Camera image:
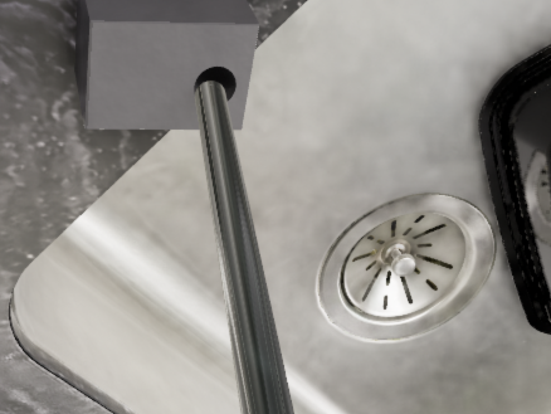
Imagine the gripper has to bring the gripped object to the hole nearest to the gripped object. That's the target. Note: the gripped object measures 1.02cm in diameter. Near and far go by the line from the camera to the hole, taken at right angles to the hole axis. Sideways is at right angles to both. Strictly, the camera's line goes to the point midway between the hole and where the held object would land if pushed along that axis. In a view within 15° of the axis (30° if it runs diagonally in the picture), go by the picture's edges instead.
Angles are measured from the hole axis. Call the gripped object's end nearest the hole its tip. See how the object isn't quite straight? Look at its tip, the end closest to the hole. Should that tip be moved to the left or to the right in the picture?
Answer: Left
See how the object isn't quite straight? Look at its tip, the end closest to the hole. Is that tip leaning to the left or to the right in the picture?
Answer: Right
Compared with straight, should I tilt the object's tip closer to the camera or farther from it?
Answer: Closer to the camera.
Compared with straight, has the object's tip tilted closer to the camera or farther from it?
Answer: Farther from the camera.
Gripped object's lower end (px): (210, 95)
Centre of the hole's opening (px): (215, 87)
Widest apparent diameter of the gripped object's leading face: 31 px
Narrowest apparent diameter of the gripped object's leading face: 29 px
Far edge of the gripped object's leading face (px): (215, 109)
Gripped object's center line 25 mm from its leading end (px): (215, 125)
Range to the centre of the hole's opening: 34.4 cm
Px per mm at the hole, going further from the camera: 2.7
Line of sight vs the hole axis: 27 degrees
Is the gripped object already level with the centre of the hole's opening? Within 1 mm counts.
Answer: No
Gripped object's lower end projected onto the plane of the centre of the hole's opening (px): (206, 87)
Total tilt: 8 degrees
